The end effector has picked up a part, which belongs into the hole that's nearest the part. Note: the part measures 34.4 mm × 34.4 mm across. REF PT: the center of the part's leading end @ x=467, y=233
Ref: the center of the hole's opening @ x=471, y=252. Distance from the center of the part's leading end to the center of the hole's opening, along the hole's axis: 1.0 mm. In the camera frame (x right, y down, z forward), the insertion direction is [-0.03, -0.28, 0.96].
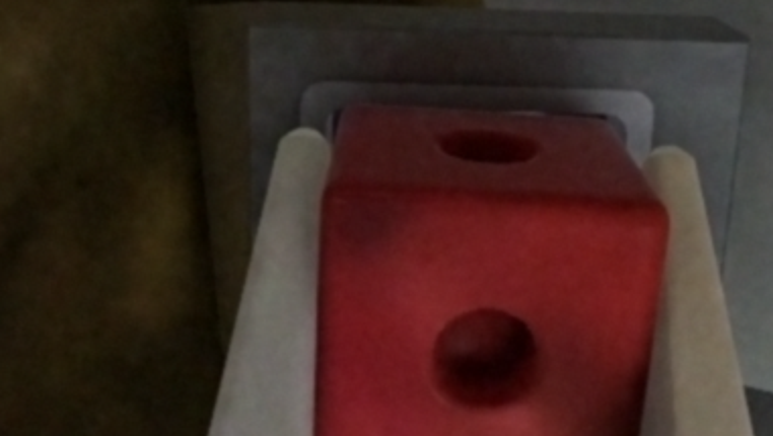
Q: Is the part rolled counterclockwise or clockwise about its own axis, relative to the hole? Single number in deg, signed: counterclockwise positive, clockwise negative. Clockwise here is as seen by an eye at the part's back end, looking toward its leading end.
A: -1.7
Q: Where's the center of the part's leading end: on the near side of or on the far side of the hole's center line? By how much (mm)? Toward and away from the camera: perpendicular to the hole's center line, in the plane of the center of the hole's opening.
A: Near side, 3.2 mm
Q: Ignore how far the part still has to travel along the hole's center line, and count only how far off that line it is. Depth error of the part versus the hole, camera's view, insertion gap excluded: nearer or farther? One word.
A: nearer
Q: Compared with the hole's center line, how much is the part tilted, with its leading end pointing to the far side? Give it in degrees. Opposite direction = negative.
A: -1.0
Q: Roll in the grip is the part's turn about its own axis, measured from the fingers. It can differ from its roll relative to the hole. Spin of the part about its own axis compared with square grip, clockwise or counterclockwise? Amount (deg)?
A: Clockwise, 0.8°
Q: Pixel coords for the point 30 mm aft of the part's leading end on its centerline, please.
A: x=482, y=340
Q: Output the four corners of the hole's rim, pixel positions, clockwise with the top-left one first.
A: x=325, y=106, x=629, y=115, x=603, y=386, x=323, y=381
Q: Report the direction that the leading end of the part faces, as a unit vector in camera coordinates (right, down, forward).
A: [-0.03, -0.30, 0.95]
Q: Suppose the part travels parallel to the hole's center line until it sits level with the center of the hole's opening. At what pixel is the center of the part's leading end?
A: x=466, y=230
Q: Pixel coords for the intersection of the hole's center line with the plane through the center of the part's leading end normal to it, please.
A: x=471, y=255
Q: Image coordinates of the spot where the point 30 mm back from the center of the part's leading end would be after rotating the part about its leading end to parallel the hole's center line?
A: x=484, y=335
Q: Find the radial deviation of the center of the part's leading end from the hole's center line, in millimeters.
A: 3.2 mm
